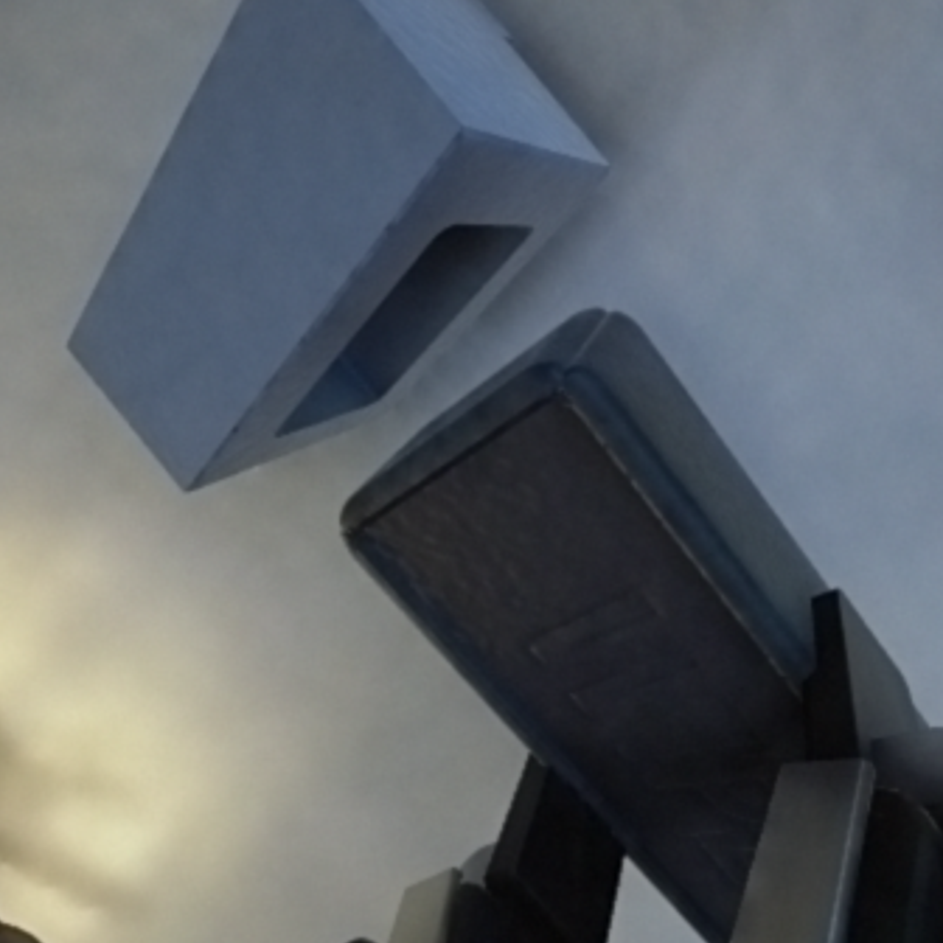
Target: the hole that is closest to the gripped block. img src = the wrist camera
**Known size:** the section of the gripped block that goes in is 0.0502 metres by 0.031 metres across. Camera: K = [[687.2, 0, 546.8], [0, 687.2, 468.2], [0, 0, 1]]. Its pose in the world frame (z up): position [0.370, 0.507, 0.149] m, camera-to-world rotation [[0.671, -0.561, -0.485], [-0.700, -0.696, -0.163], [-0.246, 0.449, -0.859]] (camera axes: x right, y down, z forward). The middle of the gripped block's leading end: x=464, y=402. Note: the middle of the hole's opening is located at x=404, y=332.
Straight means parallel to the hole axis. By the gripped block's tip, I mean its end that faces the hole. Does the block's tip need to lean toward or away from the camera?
It needs to lean away from the camera.
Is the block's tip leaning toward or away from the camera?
It's leaning toward the camera.
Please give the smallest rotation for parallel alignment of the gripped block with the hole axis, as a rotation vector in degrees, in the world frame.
[-11, 1, 7]
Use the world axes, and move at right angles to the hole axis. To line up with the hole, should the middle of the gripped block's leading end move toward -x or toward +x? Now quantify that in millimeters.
8.3 mm -x
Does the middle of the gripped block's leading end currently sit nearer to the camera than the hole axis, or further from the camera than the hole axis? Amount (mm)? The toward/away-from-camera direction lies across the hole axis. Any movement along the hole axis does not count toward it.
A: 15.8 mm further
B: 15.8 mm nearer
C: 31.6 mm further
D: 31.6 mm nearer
B
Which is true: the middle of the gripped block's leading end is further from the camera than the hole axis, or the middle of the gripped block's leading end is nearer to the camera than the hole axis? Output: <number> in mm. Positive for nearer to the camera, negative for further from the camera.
15.8
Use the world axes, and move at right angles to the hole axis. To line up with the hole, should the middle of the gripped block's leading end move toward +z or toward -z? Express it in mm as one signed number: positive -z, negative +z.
13.1
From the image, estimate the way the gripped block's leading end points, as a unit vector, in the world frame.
[0.12, 0.99, -0.01]
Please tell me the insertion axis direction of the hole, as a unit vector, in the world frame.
[0.00, 0.98, -0.21]
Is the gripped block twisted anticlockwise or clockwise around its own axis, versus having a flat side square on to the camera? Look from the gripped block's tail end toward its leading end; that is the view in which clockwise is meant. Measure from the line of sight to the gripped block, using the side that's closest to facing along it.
Anticlockwise
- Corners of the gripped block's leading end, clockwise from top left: x=326, y=514, x=414, y=432, x=596, y=295, x=543, y=356
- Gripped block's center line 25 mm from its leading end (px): x=564, y=525
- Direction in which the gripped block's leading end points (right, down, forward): [-0.61, -0.76, -0.21]
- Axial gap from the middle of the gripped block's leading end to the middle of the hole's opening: 18.8 mm
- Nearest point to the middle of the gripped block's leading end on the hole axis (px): x=472, y=415
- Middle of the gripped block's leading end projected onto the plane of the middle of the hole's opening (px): x=386, y=307
